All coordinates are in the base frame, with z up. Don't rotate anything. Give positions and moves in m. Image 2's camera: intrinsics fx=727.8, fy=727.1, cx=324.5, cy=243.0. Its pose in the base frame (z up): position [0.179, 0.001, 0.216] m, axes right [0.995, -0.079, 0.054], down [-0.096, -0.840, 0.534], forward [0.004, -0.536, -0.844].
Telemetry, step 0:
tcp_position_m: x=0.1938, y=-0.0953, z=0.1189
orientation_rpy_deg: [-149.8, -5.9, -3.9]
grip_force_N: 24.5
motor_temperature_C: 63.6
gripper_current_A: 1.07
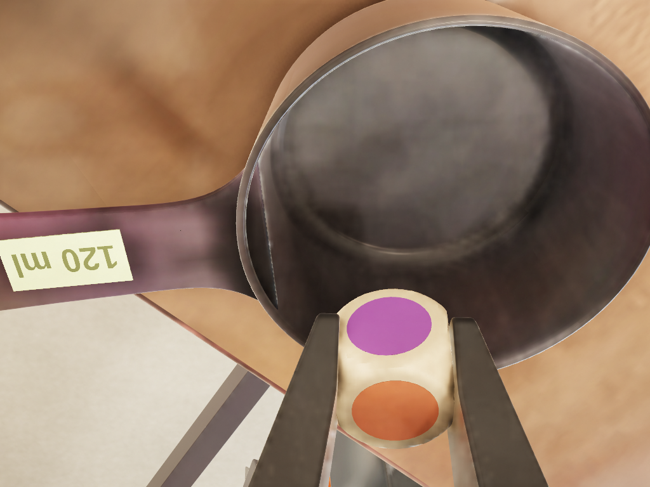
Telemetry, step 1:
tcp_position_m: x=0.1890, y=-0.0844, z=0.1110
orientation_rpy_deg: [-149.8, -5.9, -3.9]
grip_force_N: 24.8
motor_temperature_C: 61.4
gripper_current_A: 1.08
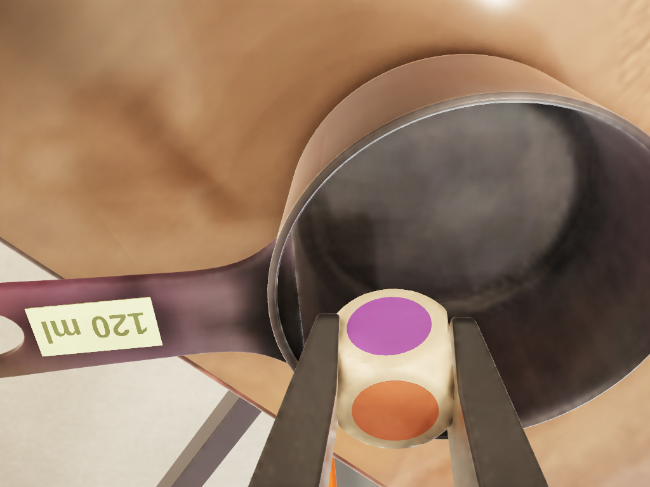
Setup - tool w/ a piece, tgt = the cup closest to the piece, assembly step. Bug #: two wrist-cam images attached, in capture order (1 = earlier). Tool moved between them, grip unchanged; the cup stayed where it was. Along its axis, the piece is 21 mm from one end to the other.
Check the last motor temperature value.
61.4 C
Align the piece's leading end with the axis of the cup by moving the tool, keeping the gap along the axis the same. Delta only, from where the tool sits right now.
x=0.0183, y=0.0052, z=0.0000
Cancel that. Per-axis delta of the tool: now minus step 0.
x=-0.0048, y=0.0109, z=-0.0079
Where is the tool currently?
x=0.1890, y=-0.0844, z=0.1110
